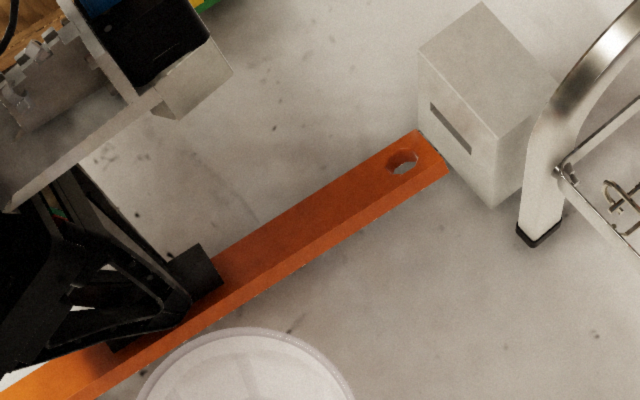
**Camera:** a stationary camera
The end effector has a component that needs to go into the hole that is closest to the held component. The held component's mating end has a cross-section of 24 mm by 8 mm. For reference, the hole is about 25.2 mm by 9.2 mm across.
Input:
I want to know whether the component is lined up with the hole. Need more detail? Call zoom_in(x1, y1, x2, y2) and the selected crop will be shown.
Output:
zoom_in(260, 70, 530, 340)
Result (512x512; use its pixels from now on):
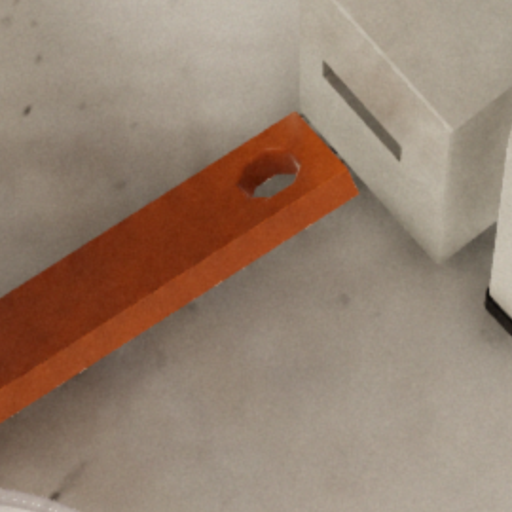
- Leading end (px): x=327, y=151
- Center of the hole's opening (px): x=361, y=111
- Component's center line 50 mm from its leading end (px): x=122, y=282
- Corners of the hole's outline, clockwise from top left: x=323, y=59, x=401, y=147, x=400, y=163, x=322, y=76
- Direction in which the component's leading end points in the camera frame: [0.84, -0.53, 0.08]
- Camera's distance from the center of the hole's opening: 69.3 cm
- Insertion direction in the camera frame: [0.78, -0.60, 0.16]
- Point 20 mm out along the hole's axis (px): x=286, y=168
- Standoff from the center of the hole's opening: 11.6 mm
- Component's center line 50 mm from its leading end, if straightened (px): x=137, y=298
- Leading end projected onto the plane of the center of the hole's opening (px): x=370, y=118

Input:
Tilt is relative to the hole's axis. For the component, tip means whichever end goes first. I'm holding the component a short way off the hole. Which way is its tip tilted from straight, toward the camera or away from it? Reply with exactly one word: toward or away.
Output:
toward

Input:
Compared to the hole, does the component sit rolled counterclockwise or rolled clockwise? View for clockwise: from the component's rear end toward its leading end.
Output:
Counterclockwise

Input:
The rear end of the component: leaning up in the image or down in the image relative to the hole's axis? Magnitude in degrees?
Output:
Up, 5°

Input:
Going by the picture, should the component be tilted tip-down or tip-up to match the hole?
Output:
tip-up
